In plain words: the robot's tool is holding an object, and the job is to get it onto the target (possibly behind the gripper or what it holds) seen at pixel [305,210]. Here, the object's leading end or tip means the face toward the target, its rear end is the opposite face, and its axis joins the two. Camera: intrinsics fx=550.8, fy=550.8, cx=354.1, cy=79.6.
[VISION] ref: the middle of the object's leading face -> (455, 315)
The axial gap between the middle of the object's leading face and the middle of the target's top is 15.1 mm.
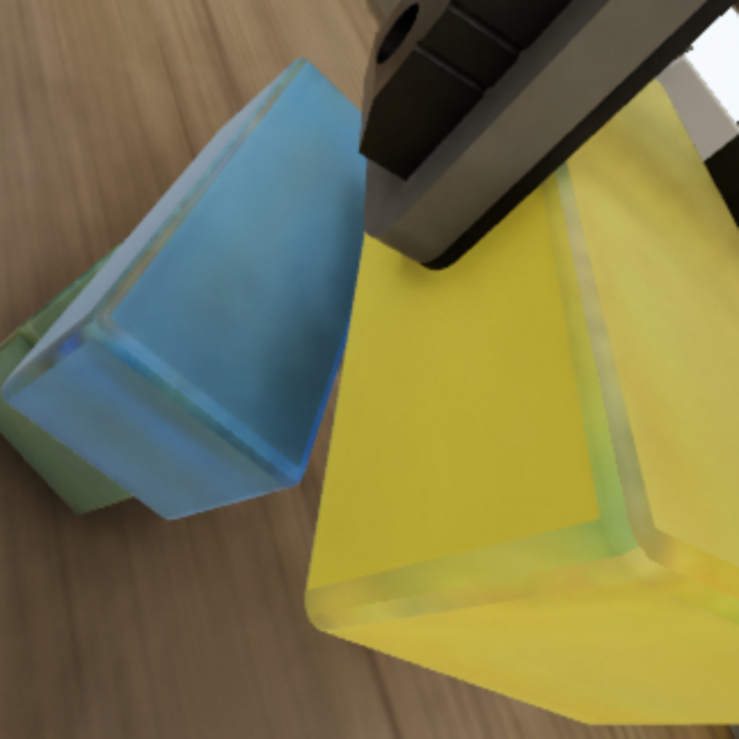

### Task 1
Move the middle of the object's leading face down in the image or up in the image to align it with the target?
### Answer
up

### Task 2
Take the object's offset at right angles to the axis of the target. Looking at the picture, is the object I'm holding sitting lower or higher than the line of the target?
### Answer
lower

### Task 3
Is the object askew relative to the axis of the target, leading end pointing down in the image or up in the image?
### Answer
down

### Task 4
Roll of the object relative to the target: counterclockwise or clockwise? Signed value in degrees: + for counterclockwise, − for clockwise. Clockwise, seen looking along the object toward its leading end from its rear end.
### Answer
8.6

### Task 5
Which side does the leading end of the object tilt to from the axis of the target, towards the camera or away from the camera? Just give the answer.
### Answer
away

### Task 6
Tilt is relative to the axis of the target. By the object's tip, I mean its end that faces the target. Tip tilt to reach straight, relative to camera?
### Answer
4.8° toward the camera.
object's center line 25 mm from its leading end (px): (624, 212)
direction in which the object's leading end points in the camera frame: [-0.55, 0.63, 0.54]
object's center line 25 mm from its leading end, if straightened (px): (649, 233)
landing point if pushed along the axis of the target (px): (371, 350)
